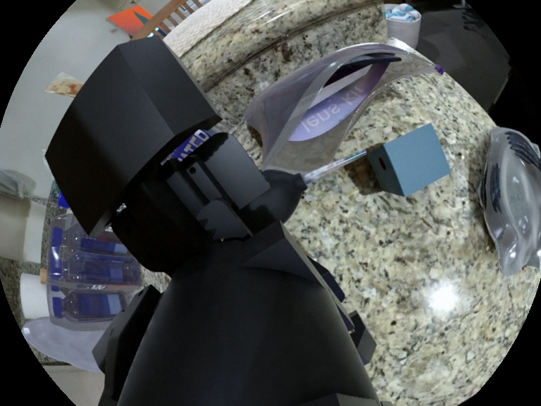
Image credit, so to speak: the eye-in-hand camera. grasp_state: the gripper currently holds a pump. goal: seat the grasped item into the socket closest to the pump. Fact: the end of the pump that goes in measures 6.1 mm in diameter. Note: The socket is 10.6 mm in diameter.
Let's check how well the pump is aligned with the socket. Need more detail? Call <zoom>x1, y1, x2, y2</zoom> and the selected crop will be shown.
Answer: <zoom>300, 90, 400, 190</zoom>
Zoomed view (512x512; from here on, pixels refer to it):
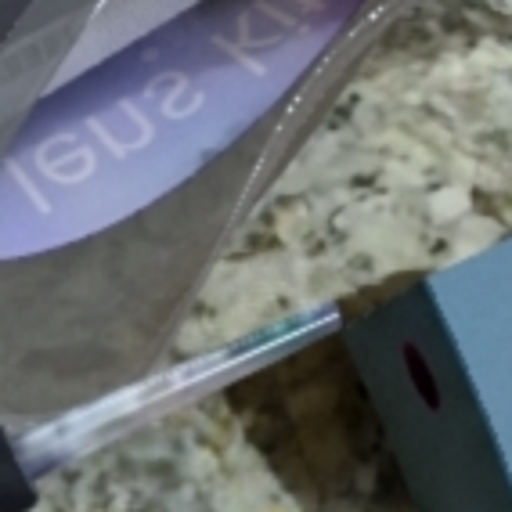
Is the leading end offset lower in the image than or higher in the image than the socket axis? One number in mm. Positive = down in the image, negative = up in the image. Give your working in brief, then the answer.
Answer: Leading end at (340, 311), socket at (421, 376)
Gap along the axis ≈ 6.3 mm
Pushed straight in, it lands at (374, 295)
Its miss has a component of 93.5 px up in the image
Scale that way ≈ 6.74 px/mm
Offset = 93.5 / 6.74 = 13.9 mm
So: -13.9
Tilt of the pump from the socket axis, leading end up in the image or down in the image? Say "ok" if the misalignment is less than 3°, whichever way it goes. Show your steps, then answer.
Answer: Leading end at (340, 311)
50 mm back along its center line: (51, 449)
If it were straight, that would be at (50, 447)
The difference has a component of 2.4 px down in the image
At about 6.55 px/mm, that's 2.4 / 6.55 = 0.4 mm
Its rear end leans asin(0.4 / 50) = 0° that way
So: ok
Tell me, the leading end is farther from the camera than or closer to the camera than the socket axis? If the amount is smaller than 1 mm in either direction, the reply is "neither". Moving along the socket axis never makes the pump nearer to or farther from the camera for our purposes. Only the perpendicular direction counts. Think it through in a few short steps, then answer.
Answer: Leading end at (340, 311), socket at (421, 376)
Gap along the axis ≈ 6.3 mm
Pushed straight in, it lands at (374, 295)
Its miss has a component of 8.1 px farther from the camera
Scale that way ≈ 1.77 px/mm
Offset = 8.1 / 1.77 = 4.6 mm
So: Farther
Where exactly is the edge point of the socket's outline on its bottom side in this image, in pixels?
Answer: (436, 410)
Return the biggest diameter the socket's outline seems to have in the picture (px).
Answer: 73
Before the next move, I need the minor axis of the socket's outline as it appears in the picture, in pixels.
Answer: 19
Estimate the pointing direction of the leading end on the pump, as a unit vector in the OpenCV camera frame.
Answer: [0.86, -0.41, -0.30]
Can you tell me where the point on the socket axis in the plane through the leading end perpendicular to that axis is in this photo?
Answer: (386, 393)
